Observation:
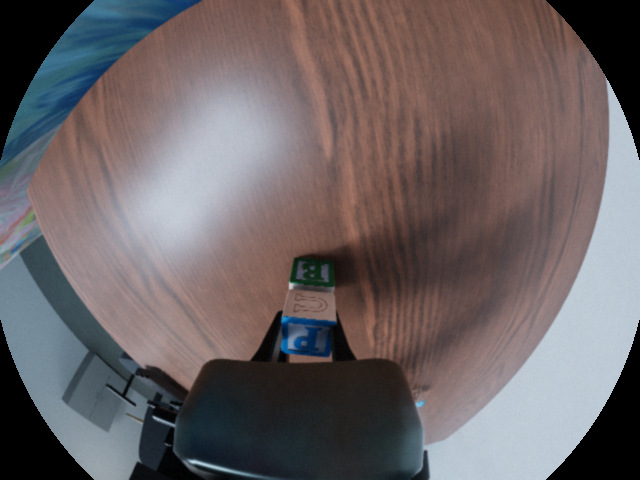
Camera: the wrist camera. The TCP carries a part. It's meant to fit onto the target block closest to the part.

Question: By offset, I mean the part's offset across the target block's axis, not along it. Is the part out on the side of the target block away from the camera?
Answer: Yes
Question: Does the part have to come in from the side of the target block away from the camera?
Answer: Yes
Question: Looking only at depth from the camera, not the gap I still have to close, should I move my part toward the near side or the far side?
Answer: Toward the near side.
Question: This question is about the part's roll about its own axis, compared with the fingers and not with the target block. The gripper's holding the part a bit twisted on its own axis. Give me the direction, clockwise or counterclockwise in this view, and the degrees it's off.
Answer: Clockwise, 11°
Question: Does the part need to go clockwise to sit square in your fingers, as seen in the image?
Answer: No
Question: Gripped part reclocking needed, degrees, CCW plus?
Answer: +11°
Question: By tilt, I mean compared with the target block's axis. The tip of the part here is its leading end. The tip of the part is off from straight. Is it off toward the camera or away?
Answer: away
